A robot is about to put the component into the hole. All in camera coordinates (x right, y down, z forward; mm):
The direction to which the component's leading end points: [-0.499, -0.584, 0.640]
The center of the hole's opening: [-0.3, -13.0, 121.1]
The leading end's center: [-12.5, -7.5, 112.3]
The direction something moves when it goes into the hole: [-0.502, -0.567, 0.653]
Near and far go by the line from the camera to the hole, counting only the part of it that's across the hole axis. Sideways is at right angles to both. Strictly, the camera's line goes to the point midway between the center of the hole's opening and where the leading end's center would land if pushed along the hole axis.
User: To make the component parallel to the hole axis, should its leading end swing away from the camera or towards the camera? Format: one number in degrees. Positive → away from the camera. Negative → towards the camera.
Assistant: 1

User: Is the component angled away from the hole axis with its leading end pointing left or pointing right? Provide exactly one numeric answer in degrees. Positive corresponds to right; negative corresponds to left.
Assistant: 1

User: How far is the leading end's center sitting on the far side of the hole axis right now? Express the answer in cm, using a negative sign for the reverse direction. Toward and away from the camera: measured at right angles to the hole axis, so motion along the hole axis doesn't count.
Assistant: -0.95

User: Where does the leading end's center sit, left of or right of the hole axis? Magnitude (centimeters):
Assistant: left, 1.26 cm
